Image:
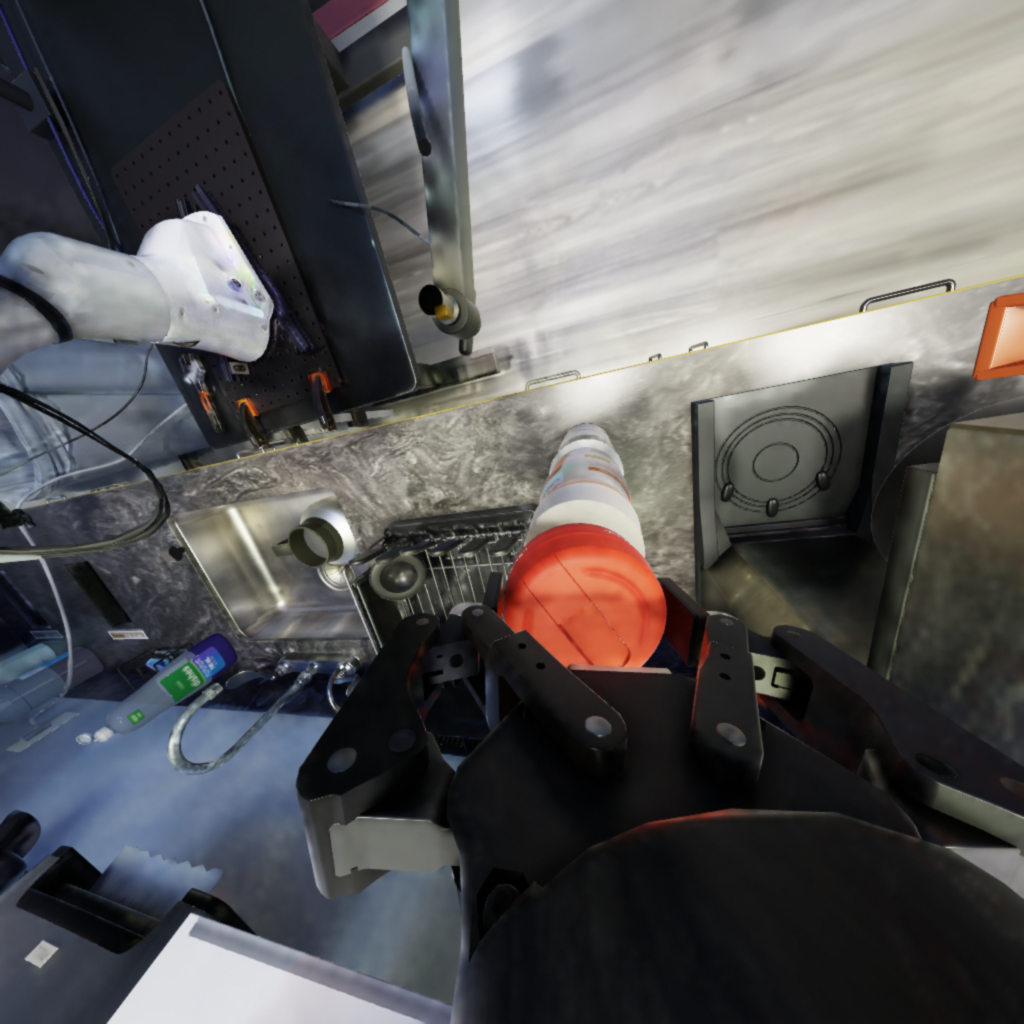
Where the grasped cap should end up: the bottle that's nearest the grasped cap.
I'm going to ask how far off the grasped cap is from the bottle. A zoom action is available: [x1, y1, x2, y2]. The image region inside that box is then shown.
[450, 430, 700, 680]
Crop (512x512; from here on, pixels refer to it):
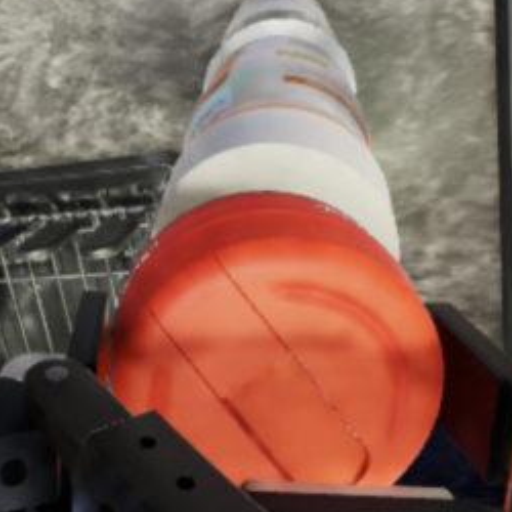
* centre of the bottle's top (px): (268, 262)
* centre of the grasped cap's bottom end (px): (255, 327)
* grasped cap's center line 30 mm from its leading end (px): (278, 399)
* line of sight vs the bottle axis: 29 degrees
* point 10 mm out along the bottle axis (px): (268, 281)
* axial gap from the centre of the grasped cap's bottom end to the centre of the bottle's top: 12 mm
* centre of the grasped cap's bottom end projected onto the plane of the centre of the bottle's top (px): (256, 301)
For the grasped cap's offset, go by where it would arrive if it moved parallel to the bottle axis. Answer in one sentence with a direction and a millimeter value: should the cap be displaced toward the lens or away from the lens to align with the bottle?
It should be displaced 13 mm toward the lens.
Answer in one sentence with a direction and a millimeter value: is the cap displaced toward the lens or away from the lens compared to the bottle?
It is displaced 13 mm away from the lens.
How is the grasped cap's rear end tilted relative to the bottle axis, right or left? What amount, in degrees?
right, 11 degrees
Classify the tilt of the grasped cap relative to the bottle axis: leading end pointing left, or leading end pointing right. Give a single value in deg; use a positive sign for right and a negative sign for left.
-11
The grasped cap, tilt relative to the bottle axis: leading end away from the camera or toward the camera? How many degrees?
away, 5 degrees
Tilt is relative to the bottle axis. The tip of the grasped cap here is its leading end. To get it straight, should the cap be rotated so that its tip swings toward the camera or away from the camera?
Toward the camera
